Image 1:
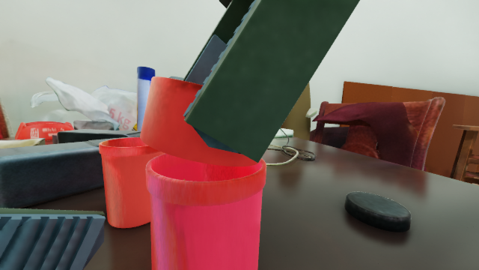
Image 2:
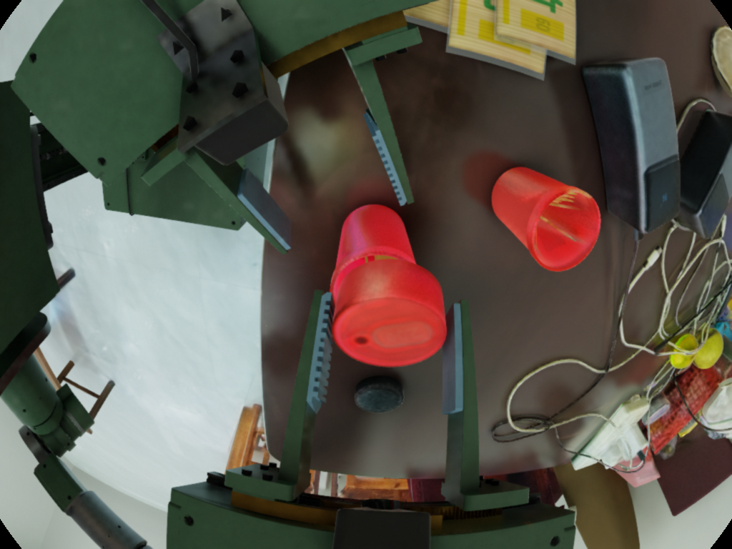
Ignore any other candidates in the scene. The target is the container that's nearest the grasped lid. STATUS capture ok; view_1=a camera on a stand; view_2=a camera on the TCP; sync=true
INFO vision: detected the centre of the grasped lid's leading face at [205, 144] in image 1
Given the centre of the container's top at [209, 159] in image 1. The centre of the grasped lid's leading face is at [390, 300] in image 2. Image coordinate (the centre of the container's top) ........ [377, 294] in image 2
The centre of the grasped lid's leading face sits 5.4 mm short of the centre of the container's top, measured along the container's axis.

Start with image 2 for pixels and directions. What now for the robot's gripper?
Tilt the grasped lid's back end 5.7 degrees right and 10.0 degrees to the near side, pivoting on its leading end. Move the grasped lid 5.9 mm left. Then guide it straight on.

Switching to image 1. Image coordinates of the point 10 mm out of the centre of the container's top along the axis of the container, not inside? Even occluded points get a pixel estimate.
[210, 136]

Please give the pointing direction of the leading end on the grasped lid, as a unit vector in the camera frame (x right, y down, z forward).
[-0.24, 0.96, 0.12]

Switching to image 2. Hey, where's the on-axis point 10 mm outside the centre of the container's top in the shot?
[378, 306]

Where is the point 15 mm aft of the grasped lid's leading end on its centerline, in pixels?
[389, 324]

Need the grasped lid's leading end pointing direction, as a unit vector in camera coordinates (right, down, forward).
[0.08, -0.66, 0.75]

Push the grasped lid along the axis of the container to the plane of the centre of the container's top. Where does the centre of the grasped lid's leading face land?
[389, 294]

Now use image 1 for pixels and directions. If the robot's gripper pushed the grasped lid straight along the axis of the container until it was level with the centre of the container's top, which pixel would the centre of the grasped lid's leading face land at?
[205, 156]

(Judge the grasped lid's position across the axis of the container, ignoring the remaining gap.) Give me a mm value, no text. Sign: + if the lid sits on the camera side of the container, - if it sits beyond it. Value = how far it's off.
-5.5

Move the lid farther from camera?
No
